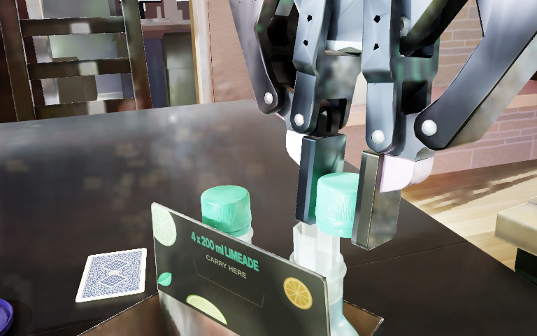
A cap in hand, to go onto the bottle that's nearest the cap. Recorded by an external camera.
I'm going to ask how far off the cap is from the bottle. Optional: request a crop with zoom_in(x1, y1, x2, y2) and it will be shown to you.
zoom_in(220, 90, 430, 300)
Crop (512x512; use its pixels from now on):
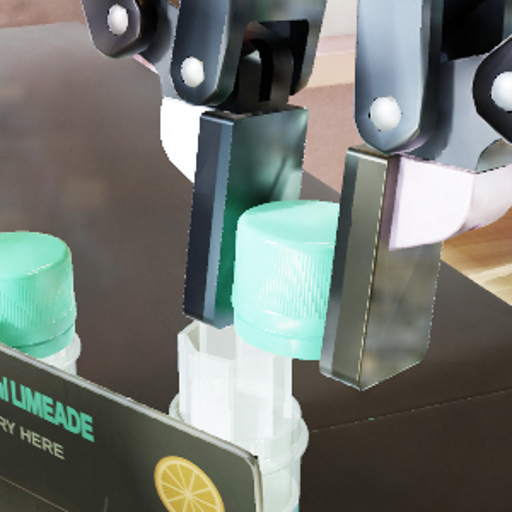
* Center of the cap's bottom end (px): (305, 329)
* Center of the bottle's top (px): (234, 336)
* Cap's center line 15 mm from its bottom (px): (310, 247)
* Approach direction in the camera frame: [0.04, 0.94, 0.34]
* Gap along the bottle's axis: 5 mm
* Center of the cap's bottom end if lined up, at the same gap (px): (234, 313)
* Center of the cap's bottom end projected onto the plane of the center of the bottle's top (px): (304, 352)
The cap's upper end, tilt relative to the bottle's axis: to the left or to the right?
Right
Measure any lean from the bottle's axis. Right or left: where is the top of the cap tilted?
right
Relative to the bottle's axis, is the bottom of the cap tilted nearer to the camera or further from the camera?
Nearer
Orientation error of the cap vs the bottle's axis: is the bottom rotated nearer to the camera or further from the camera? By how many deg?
Nearer, 3 degrees
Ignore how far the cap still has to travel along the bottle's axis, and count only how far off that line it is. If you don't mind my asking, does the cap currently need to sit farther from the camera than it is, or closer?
farther
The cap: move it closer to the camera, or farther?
Farther
